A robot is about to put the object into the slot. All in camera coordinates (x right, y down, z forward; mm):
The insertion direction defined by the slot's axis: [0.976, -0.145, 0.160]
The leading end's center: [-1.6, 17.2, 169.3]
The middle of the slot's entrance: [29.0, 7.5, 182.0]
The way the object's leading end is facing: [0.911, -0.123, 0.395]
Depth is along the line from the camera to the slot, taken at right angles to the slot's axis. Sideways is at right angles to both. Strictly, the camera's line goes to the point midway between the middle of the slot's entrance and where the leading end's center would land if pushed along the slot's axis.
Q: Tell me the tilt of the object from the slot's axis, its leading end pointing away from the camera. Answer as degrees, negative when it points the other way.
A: 14.0
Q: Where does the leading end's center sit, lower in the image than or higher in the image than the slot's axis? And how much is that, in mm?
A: Lower, 5.7 mm
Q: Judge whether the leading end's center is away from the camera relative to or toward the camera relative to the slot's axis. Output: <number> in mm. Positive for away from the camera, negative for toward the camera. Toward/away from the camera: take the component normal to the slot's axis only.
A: -7.0
